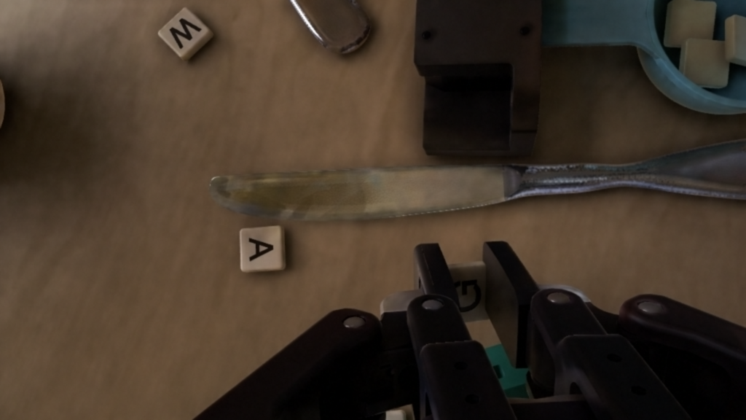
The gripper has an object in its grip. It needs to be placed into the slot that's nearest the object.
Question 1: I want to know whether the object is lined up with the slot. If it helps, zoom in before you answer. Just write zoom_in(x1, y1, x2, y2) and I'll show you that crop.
zoom_in(360, 210, 560, 410)
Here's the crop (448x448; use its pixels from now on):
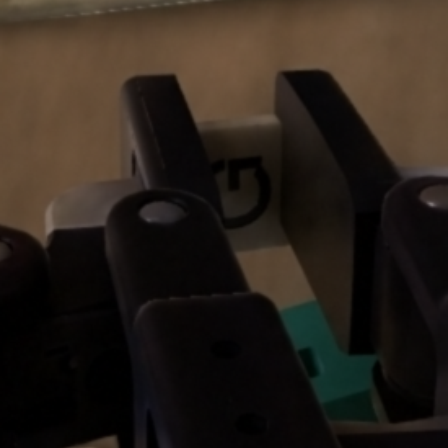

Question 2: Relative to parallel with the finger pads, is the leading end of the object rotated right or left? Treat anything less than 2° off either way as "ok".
ok

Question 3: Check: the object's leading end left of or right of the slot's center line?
Right

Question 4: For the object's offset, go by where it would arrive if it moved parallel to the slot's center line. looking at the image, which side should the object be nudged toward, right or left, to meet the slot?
left

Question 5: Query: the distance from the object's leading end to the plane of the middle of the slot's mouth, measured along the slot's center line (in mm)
22.3 mm

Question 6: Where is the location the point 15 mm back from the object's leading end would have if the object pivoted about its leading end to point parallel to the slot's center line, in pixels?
(201, 156)

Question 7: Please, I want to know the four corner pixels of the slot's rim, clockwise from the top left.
(177, 386), (313, 345), (327, 373), (186, 415)

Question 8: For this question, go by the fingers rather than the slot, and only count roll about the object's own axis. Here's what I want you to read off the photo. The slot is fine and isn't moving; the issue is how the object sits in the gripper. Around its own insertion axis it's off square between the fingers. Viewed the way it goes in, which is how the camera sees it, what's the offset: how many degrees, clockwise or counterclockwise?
6.9 degrees counterclockwise

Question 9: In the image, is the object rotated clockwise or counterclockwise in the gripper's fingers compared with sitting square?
counterclockwise

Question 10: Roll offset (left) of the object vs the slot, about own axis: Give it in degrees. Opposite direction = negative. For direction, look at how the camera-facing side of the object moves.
-5.3

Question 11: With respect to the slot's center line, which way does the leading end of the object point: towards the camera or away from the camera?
Towards

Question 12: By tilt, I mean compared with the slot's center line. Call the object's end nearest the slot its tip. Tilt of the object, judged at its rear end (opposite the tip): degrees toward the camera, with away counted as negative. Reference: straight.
-3.9°

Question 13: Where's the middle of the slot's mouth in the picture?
(250, 380)

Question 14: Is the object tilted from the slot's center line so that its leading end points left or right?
Left

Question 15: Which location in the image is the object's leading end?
(227, 249)

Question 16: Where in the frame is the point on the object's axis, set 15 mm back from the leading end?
(225, 149)

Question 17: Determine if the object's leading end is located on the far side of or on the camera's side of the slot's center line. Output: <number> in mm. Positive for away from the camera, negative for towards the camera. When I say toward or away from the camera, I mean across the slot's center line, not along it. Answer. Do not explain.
-0.4

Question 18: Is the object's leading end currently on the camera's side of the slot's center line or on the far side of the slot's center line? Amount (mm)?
Camera's side, 0.4 mm

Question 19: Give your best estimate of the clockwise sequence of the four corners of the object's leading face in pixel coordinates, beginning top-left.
(159, 250), (285, 234), (296, 248), (167, 264)

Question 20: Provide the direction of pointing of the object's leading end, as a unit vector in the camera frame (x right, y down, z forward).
[0.06, 0.97, 0.24]
